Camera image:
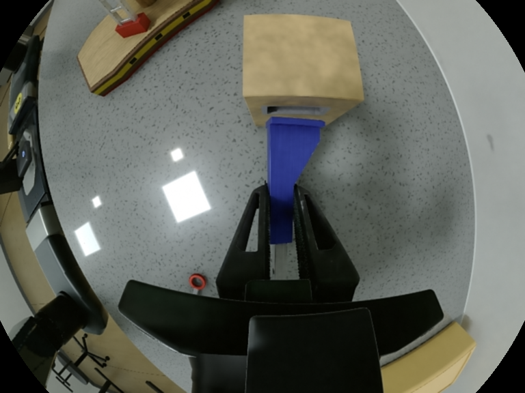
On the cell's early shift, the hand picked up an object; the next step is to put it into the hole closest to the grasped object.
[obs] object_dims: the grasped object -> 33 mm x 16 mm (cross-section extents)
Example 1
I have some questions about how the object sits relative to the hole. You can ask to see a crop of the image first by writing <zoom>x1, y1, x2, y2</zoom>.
<zoom>160, 40, 420, 300</zoom>
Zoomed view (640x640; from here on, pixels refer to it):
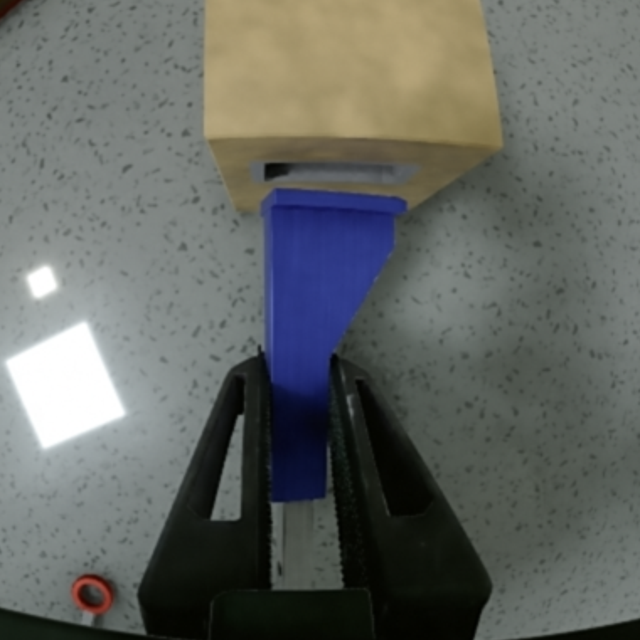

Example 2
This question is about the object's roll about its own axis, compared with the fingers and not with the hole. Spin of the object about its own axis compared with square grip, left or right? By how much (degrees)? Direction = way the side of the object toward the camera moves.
Right, 12°

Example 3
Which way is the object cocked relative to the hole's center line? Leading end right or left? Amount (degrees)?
0°

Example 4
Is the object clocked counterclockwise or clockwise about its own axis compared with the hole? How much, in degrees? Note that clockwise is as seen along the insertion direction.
Clockwise, 12°

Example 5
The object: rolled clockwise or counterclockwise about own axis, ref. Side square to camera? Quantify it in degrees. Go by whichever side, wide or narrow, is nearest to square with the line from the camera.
Clockwise, 20°

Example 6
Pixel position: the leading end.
x=333, y=198

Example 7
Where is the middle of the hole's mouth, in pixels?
x=333, y=172

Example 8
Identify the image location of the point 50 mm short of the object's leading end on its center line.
x=333, y=401

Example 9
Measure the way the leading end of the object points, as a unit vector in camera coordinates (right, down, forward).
[-0.01, -0.99, -0.16]

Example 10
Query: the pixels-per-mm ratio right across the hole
4.1

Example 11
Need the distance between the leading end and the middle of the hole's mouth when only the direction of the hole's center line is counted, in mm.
6.7 mm

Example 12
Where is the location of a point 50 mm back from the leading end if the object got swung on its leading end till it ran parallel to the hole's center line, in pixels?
x=335, y=402

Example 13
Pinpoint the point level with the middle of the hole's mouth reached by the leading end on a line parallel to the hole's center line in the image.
x=332, y=172
